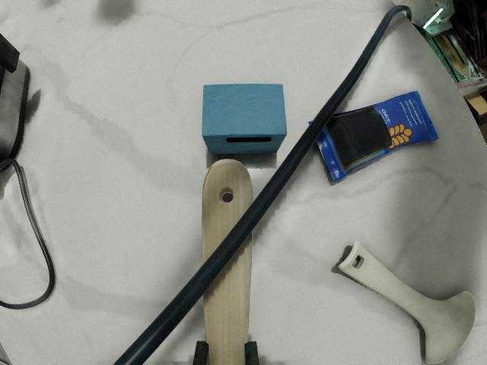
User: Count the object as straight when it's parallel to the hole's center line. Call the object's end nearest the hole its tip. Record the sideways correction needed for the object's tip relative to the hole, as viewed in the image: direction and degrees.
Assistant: Left, 3.1°

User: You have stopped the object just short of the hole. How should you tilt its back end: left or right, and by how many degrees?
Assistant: Right, 3.1°

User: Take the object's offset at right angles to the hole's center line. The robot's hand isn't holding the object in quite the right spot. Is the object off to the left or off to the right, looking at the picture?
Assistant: It's off to the left.

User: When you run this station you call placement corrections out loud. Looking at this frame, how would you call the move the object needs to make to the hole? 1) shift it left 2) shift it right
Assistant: 2

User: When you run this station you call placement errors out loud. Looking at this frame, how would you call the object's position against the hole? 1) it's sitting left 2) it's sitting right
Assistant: 1

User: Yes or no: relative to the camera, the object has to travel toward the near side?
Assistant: No

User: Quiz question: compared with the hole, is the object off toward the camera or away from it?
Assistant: Toward it

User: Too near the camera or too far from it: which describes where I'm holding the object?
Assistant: Too near the camera.
